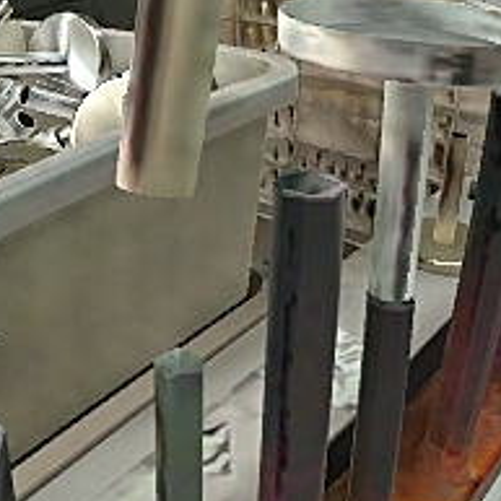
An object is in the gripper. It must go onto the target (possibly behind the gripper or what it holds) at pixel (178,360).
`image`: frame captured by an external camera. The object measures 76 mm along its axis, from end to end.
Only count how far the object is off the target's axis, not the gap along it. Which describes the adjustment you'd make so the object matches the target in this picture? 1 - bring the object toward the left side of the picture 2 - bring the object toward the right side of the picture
2

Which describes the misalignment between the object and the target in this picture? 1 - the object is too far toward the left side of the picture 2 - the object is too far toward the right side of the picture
1

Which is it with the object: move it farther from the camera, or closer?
Move it closer to the camera, 8.2 mm.

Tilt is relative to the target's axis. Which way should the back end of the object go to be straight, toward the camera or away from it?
Toward the camera, by 9.9°.

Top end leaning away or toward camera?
away

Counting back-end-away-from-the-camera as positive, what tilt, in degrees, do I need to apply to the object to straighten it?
-9.9 degrees

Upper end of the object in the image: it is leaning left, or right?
right
